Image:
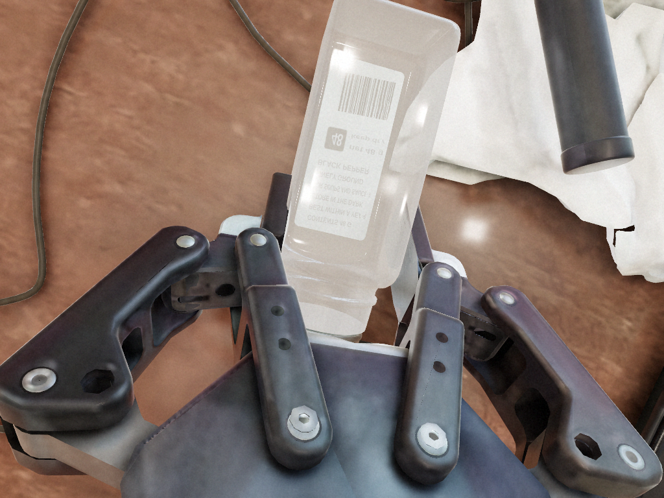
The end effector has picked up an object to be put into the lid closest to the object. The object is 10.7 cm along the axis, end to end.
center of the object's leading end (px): (317, 317)
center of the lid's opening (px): (304, 319)
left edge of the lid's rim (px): (249, 306)
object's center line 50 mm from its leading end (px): (349, 185)
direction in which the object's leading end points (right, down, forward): [-0.23, 0.97, 0.09]
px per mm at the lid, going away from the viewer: 0.4
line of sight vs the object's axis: 76°
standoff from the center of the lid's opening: 2.5 mm
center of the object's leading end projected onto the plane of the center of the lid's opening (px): (316, 324)
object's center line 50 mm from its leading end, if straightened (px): (350, 187)

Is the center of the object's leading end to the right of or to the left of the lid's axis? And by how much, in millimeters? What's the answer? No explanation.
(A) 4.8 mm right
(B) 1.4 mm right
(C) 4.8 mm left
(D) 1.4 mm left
A

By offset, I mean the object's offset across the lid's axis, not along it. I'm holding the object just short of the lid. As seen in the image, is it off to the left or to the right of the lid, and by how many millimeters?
To the right, 4.8 mm

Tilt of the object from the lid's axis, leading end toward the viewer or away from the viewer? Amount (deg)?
away, 6°

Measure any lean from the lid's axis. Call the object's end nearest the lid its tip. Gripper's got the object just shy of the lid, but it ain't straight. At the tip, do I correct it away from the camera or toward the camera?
Toward

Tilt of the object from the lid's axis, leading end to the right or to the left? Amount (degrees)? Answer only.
0°

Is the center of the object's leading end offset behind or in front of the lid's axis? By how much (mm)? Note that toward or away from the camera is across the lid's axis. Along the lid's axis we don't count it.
Unclear from this view: somewhere between 12.0 mm in front and 1.0 mm in front. A closer look or another angle would help.

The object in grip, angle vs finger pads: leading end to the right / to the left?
left
